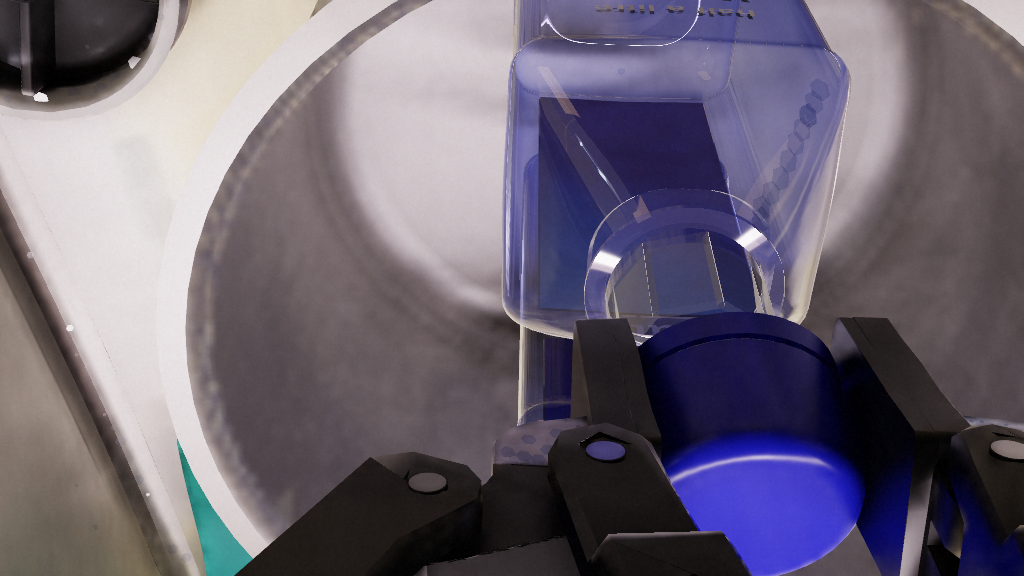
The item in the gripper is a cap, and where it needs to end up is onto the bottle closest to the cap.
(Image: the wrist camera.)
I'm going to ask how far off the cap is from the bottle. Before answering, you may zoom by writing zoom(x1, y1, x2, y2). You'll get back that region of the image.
zoom(530, 226, 880, 576)
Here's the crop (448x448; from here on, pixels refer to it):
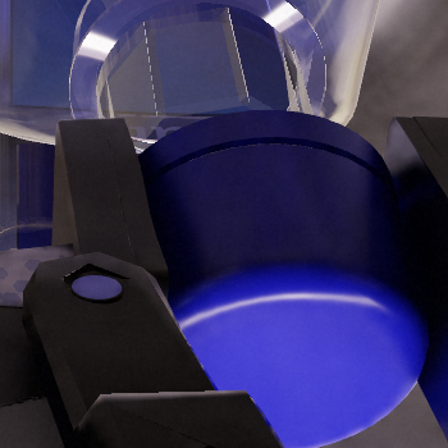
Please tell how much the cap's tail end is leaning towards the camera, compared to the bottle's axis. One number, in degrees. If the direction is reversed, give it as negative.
-10
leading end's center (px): [248, 212]
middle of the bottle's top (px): [216, 189]
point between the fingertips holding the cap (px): [245, 209]
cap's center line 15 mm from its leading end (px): [268, 320]
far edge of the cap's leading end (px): [265, 300]
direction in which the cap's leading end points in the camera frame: [-0.01, -0.68, 0.73]
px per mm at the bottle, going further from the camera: 7.0
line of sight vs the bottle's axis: 37°
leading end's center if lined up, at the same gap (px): [221, 217]
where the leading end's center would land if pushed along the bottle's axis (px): [243, 184]
